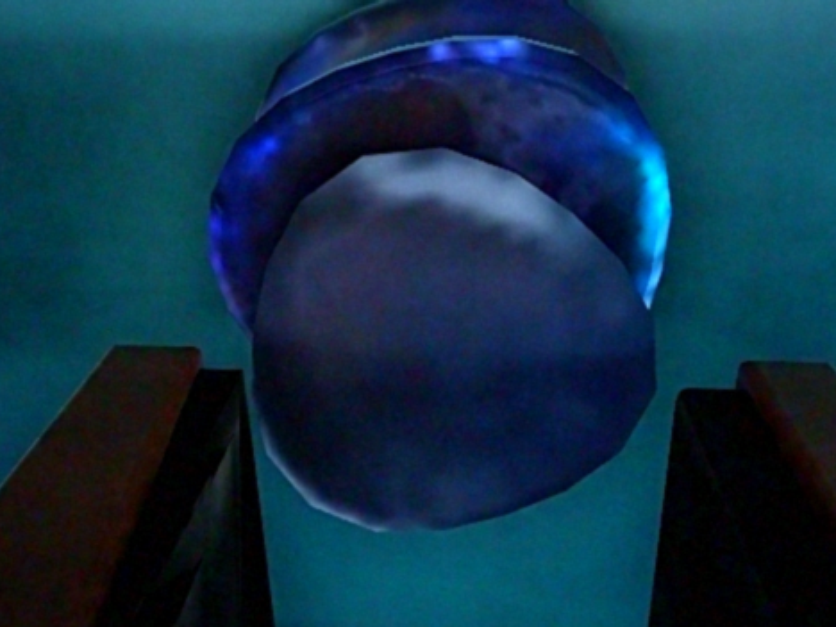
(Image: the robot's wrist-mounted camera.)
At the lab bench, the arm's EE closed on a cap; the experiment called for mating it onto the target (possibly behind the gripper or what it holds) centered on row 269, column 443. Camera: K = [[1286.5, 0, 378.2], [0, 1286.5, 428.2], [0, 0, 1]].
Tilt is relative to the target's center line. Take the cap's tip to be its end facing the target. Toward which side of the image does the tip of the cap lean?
Left
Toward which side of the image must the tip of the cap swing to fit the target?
Right
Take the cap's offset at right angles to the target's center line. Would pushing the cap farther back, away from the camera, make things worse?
Yes
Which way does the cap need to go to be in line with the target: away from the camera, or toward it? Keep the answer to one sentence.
It needs to go toward the camera.
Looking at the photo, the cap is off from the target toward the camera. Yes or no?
No
